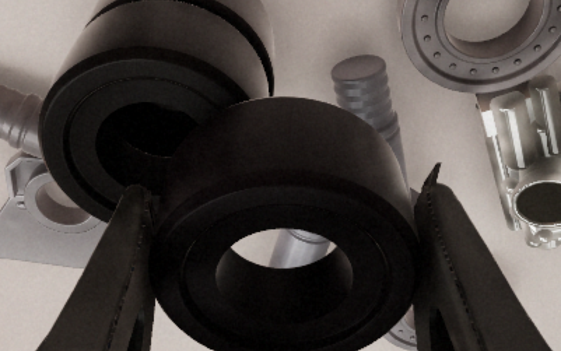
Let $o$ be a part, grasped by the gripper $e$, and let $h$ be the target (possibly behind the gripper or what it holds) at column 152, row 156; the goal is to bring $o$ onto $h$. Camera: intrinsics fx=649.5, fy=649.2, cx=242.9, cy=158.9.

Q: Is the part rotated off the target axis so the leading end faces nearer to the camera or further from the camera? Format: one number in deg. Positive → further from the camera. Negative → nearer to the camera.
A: 0
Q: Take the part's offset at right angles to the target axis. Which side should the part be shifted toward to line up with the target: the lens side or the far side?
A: the lens side
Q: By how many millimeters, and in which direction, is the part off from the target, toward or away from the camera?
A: 3 mm away from the camera
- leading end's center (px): (282, 194)
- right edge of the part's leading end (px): (398, 207)
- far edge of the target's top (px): (149, 238)
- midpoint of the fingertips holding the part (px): (284, 202)
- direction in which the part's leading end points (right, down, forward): [0.04, -0.59, 0.81]
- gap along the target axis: 5 mm
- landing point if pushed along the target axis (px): (282, 180)
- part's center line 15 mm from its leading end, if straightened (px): (283, 250)
